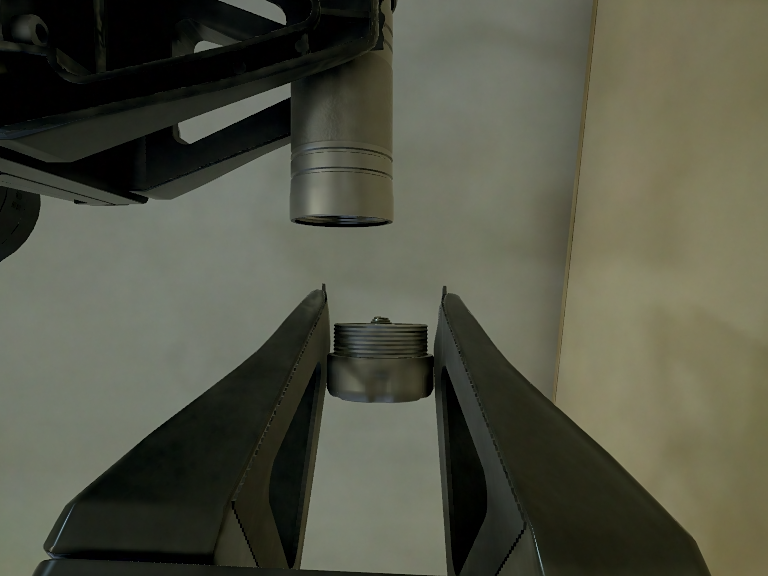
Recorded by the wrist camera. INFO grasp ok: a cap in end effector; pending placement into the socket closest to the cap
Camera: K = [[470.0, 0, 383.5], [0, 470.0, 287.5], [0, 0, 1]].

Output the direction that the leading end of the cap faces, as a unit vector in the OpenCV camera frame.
[0.01, -1.00, 0.06]

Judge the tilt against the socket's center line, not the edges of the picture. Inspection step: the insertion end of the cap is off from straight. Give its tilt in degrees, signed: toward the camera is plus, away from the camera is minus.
-5°

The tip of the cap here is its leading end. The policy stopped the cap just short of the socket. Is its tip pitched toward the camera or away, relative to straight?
Its tip is pitched away from the camera.

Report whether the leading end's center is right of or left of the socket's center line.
Right

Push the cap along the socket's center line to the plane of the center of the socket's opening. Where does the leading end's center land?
x=381, y=220

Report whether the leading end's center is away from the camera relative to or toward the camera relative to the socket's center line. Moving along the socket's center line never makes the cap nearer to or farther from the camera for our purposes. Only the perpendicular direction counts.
Toward

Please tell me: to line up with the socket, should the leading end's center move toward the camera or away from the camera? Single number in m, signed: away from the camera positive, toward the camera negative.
+0.0036

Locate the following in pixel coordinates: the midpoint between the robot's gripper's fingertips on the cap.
x=383, y=308

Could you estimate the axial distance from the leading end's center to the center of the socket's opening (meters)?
0.0239 m

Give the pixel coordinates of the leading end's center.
x=381, y=316

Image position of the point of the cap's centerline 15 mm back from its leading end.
x=380, y=376
